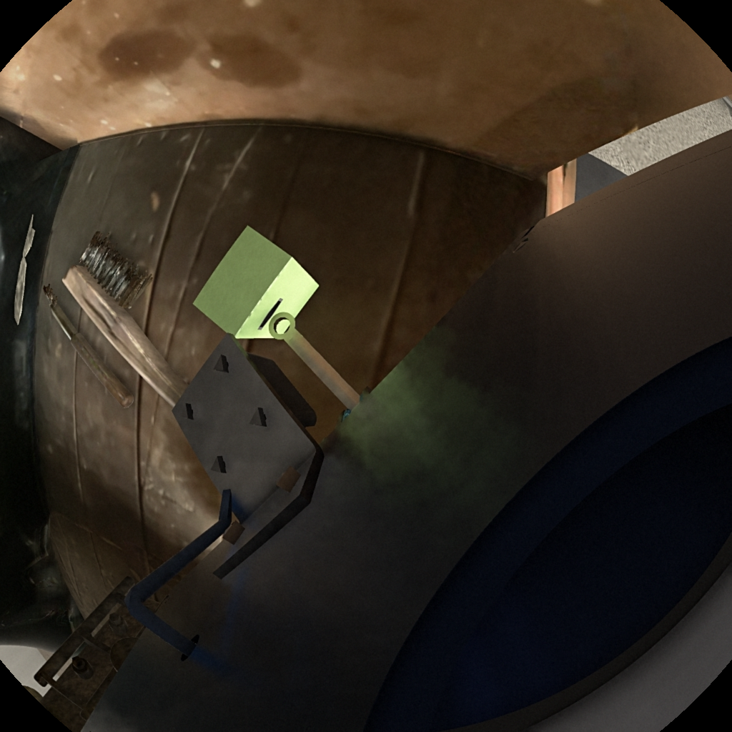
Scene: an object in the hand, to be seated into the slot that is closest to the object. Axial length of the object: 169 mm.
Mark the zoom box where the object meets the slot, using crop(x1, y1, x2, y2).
crop(220, 250, 370, 400)
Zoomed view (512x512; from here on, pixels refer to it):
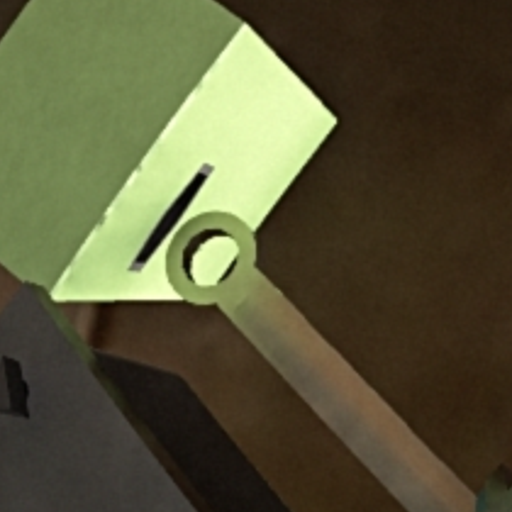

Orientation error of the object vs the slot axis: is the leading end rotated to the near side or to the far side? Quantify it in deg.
14.6° to the far side

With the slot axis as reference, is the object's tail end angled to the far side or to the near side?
Near side

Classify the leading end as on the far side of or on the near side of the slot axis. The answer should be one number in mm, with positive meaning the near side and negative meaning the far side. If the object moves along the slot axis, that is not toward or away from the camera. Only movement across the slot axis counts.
0

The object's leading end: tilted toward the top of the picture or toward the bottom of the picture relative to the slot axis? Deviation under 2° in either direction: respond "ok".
Up

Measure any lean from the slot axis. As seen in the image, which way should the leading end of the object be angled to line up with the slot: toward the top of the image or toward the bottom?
bottom
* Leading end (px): [185, 229]
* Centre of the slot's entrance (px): [171, 218]
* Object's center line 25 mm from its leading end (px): [274, 325]
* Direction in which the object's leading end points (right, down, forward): [-0.69, -0.69, 0.21]
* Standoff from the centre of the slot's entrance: 4 mm
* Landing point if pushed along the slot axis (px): [170, 217]
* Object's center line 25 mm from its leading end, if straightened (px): [296, 315]
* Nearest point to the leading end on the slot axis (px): [186, 230]
